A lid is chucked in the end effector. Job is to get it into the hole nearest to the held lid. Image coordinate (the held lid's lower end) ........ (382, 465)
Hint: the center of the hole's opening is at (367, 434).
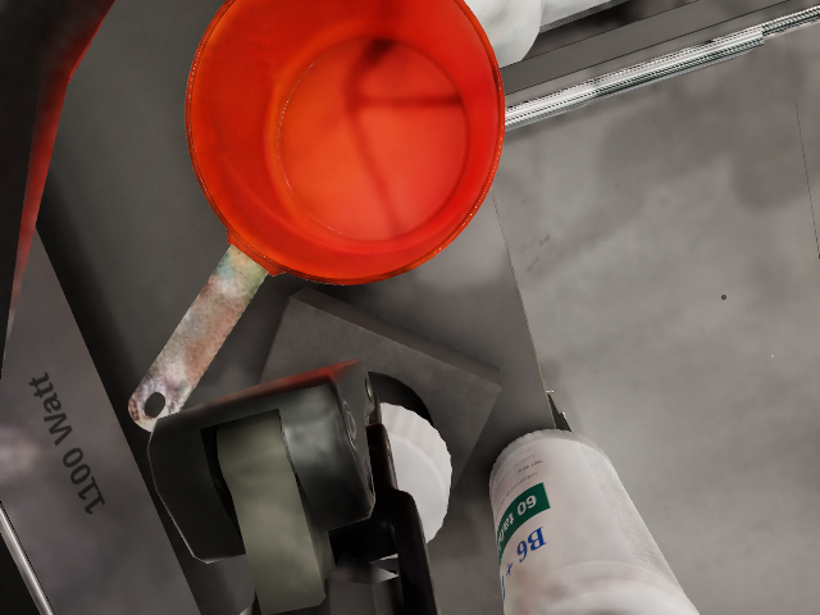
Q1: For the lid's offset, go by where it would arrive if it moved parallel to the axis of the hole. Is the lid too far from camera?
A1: Yes
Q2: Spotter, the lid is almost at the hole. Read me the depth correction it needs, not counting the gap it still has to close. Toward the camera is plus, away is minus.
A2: +3.3 mm
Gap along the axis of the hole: 12.0 mm
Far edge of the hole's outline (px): (348, 490)
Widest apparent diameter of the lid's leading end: 139 px
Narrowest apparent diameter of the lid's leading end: 120 px
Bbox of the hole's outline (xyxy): [302, 371, 433, 495]
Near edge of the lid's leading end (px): (403, 406)
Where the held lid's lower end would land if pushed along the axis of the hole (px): (386, 450)
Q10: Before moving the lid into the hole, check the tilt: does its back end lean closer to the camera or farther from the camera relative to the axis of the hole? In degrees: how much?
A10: Farther, 3°
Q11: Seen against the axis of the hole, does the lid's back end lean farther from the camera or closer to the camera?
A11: Farther
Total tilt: 3°
